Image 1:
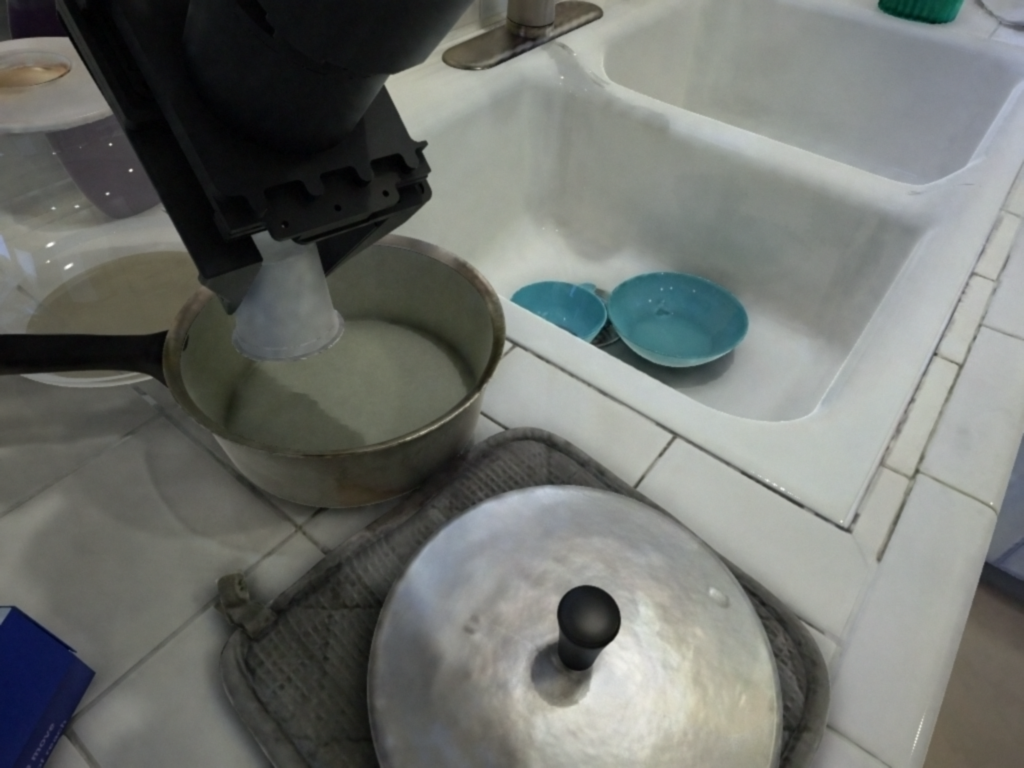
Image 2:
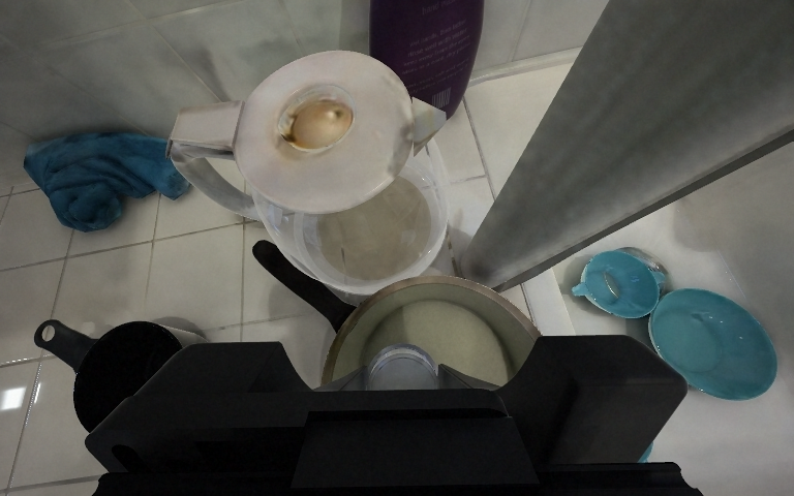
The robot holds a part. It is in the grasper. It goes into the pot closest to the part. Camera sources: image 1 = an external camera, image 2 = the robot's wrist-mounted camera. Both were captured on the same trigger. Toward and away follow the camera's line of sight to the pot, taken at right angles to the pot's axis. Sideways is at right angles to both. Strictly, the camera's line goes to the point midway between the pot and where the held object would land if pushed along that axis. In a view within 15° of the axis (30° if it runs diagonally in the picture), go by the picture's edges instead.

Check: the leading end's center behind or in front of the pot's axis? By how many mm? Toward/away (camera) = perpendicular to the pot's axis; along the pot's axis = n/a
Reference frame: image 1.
In front, 2 mm
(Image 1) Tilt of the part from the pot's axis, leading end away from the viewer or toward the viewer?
Toward
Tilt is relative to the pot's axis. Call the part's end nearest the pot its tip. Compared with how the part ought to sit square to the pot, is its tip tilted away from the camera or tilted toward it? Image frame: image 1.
Toward it
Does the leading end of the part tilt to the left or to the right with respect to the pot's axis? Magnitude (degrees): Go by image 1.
Left, 2°
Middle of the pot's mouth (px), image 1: (340, 325)
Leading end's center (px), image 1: (289, 330)
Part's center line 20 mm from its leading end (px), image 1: (280, 294)
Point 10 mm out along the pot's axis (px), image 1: (337, 310)
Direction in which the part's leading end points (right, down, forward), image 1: [-0.02, 0.78, 0.62]
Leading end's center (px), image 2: (403, 384)
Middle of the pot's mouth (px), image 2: (438, 396)
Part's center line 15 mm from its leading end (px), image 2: (403, 387)
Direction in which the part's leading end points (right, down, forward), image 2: [0.02, 0.40, 0.92]
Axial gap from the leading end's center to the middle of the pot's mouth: 5 mm
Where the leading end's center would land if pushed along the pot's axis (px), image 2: (403, 383)
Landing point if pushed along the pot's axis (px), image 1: (291, 338)
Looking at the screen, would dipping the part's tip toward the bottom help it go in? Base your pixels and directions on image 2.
No
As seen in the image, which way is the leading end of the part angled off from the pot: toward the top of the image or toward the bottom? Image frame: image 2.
bottom
